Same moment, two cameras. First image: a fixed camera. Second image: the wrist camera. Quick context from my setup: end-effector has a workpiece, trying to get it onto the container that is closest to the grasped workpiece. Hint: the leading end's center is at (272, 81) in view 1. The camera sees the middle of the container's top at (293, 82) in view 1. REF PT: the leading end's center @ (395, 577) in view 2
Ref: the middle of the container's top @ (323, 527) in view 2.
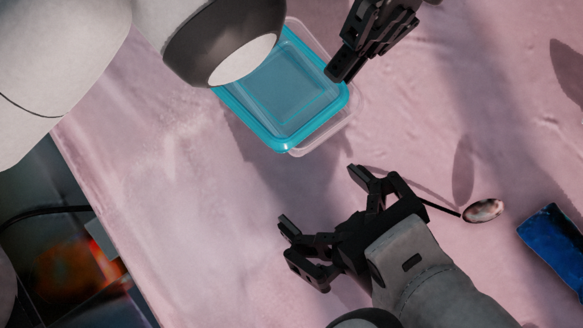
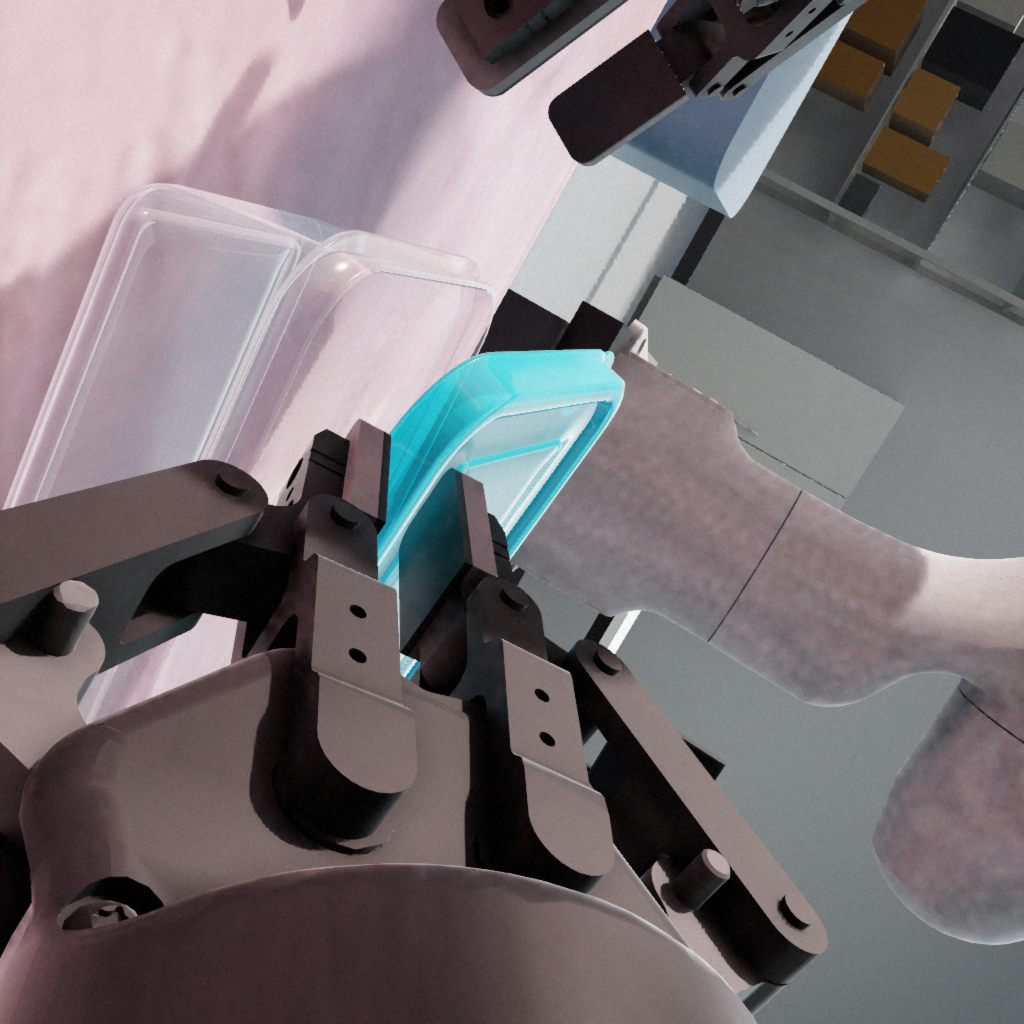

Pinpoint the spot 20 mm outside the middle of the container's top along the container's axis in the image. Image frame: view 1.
(294, 75)

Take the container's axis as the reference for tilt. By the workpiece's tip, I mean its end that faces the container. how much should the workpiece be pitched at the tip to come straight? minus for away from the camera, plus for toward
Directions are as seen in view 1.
-9.4°

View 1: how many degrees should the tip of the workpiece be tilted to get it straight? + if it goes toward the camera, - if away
-9.4°

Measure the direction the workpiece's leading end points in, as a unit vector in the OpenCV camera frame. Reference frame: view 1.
[-0.01, 0.45, 0.89]

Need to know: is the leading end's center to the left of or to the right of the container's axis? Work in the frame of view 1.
left

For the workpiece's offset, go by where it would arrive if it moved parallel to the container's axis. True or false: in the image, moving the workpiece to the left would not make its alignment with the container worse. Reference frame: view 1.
False

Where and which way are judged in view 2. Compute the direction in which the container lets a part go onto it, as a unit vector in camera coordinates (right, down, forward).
[-0.84, -0.51, 0.19]

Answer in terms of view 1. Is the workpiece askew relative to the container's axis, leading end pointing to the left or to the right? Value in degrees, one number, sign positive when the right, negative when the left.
1.5

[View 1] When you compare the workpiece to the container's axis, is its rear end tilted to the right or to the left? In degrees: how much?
left, 1.5°

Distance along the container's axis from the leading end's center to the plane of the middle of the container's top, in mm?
16.0 mm

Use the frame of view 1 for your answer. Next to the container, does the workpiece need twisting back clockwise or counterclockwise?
clockwise

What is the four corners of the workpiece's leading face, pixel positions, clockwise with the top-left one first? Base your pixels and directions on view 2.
(439, 353), (623, 348), (370, 703), (125, 849)

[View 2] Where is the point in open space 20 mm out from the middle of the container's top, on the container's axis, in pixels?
(390, 570)

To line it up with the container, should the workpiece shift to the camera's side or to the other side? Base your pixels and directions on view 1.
the other side

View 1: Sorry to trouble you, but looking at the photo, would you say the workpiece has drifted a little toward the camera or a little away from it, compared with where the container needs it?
toward

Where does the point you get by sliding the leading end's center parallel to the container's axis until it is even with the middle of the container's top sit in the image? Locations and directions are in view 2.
(345, 545)

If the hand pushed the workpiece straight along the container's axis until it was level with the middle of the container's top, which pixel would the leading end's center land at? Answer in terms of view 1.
(272, 86)

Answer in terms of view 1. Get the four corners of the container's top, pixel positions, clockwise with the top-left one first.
(218, 61), (292, 9), (369, 102), (295, 157)

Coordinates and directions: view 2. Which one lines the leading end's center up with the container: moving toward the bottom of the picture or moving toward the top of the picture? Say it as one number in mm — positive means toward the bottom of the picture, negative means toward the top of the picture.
-0.9
